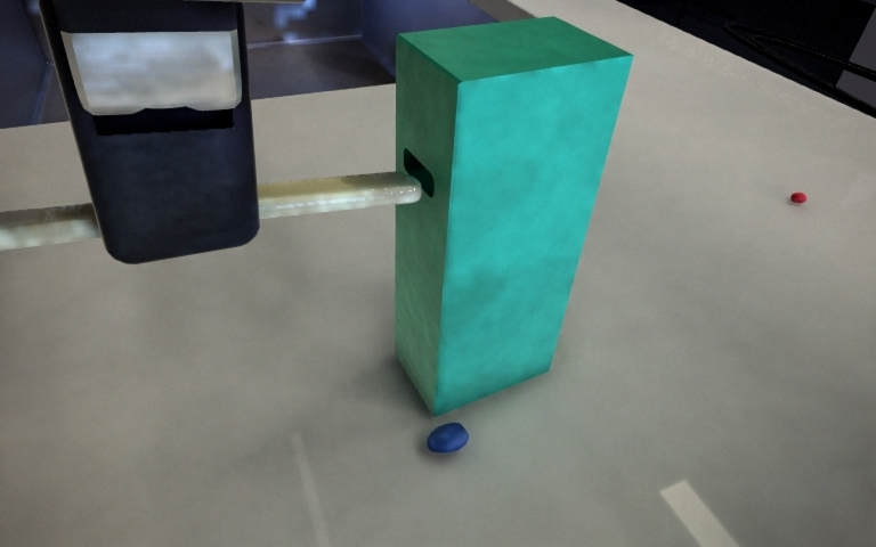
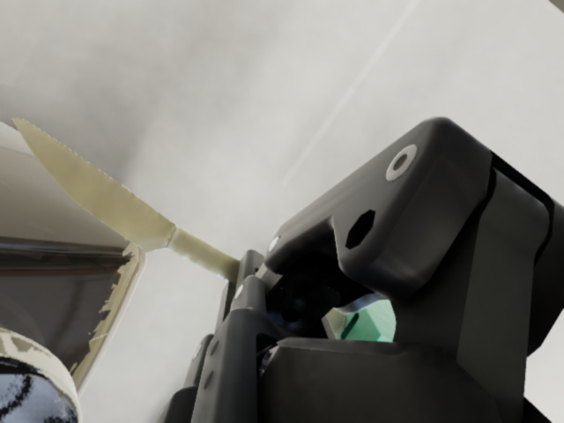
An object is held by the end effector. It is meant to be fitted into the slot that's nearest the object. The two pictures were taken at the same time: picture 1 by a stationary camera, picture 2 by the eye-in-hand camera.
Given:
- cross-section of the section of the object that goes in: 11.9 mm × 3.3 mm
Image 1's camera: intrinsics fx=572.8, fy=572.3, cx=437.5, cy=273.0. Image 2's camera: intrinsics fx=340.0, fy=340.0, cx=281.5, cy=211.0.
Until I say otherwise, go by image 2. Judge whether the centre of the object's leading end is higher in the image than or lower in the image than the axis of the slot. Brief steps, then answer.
Leading end at (343, 328), slot at (349, 326)
Gap along the axis ≈ 1.3 mm
Pushed straight in, it lands at (346, 330)
Its miss has a component of 4.6 px down in the image
Scale that way ≈ 2.36 px/mm
Offset = 4.6 / 2.36 = 1.9 mm
Final answer: Lower
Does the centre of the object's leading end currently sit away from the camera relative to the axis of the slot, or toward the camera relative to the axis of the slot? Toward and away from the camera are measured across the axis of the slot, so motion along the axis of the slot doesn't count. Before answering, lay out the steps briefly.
Image 2: leading end at (343, 328), slot at (349, 326)
Image 1: leading end at (417, 184), slot at (418, 172)
Let g be the gap along the axis, d the offset away from image 2's camera, and s the offset downward in image 2
s ≈ 2.0 mm
In image 2 it looks 2.0 mm out along the axis: 0.92 g + 0.4 d = 2.0
In image 1 it looks 2.3 mm across the axis (down is positive): 0.97 d + 0.24 s = 2.3
Solving: g = 1.4 mm, d = 1.9 mm
Final answer: Away
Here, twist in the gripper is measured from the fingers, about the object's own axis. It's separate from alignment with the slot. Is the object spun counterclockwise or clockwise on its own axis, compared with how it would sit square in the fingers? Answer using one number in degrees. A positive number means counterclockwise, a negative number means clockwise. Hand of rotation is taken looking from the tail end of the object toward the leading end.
13
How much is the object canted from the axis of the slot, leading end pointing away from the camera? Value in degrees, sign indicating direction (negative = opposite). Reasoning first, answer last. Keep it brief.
If it were straight, the object would be seen about 67° from end-on
It's seen about 61° from end-on
Its tail end leans 67 - 61 = 6° toward the camera, so its leading end points away from the camera
Final answer: 6
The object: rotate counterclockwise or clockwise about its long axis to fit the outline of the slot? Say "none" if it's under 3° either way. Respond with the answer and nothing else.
Clockwise
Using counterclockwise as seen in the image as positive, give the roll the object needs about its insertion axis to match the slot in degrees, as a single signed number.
-12
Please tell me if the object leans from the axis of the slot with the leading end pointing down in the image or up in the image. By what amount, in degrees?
0°
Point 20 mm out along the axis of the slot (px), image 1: (321, 193)
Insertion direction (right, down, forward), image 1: [0.89, -0.26, 0.38]
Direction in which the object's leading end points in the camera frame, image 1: [0.89, -0.16, 0.43]
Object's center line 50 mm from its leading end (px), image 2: (245, 273)
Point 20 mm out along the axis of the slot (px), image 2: (310, 304)
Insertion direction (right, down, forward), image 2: [0.86, 0.51, 0.09]
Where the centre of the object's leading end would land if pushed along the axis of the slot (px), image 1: (423, 183)
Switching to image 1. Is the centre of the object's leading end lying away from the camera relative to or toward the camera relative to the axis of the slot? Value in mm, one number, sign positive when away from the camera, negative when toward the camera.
-1.4
